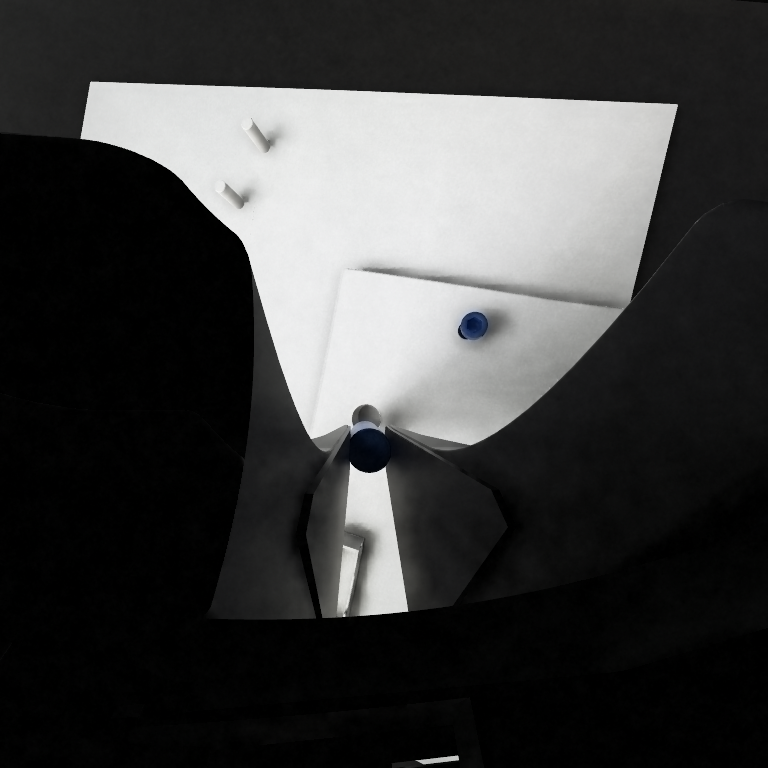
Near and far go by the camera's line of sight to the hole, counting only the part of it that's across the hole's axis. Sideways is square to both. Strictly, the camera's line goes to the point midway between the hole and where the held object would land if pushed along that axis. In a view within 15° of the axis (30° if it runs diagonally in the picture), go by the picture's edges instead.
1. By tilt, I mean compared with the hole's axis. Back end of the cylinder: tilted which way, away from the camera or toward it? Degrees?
Toward the camera, 16°
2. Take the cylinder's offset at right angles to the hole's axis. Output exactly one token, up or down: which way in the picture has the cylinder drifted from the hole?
down
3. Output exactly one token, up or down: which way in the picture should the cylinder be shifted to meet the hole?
up
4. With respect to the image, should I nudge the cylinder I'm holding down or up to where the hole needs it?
up
